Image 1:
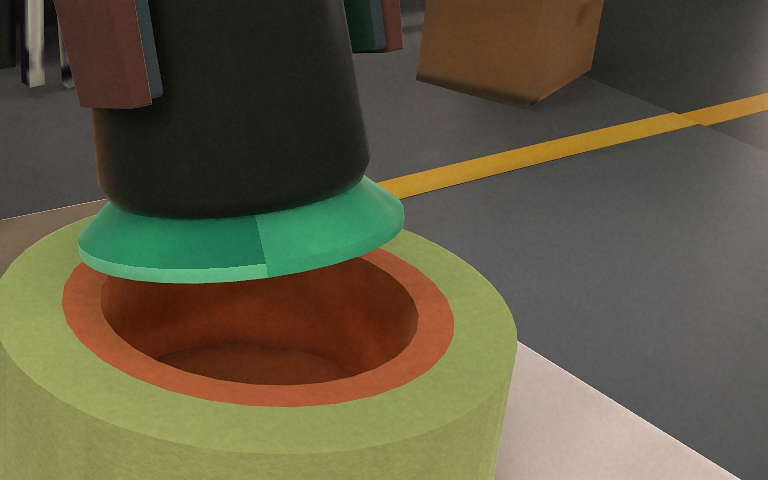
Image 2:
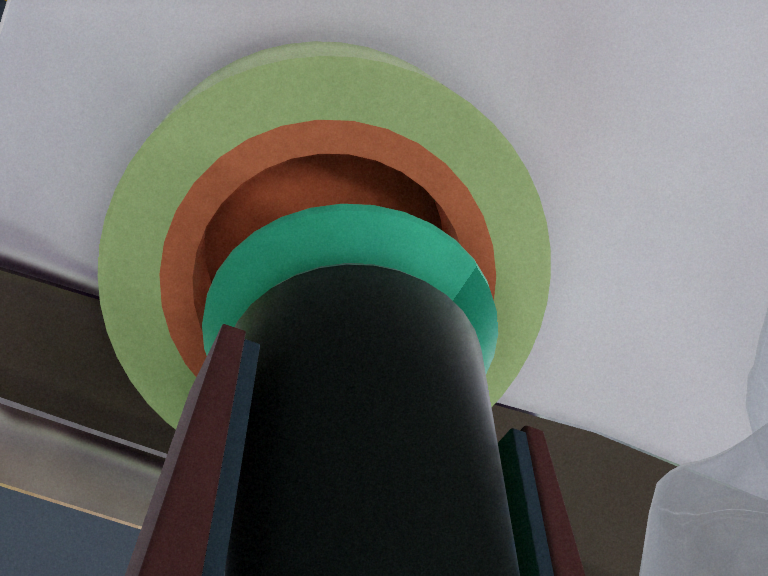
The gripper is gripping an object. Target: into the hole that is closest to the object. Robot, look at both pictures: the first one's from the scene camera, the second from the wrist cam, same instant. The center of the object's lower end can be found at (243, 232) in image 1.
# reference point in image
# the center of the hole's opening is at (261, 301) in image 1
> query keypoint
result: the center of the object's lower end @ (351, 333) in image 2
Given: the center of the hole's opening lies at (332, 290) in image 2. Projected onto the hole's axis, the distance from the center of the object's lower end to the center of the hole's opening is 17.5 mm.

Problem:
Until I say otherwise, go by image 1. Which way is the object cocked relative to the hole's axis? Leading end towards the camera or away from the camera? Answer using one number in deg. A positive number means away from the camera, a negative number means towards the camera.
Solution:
-10
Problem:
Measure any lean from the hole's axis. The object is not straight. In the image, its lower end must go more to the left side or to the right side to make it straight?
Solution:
left
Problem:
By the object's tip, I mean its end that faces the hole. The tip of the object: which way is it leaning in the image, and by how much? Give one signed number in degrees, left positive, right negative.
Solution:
-10°
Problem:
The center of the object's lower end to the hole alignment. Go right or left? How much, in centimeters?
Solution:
Right, 0.5 cm
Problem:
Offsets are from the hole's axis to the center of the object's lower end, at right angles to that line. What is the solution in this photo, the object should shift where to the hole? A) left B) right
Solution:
B
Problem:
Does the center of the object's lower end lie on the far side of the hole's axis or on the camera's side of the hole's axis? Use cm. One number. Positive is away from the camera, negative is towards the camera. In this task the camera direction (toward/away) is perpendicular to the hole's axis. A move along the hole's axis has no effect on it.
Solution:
-0.1
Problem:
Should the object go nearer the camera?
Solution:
No
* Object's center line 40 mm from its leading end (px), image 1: (223, 49)
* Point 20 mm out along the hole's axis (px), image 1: (268, 221)
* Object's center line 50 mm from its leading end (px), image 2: (354, 500)
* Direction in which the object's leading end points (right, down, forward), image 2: [-0.05, -0.57, 0.82]
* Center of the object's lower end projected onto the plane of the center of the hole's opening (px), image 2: (345, 304)
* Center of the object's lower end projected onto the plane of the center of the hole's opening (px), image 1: (237, 302)
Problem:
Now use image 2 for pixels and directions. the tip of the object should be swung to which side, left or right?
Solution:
left
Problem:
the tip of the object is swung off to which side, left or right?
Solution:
right
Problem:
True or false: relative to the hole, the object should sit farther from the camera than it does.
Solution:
False
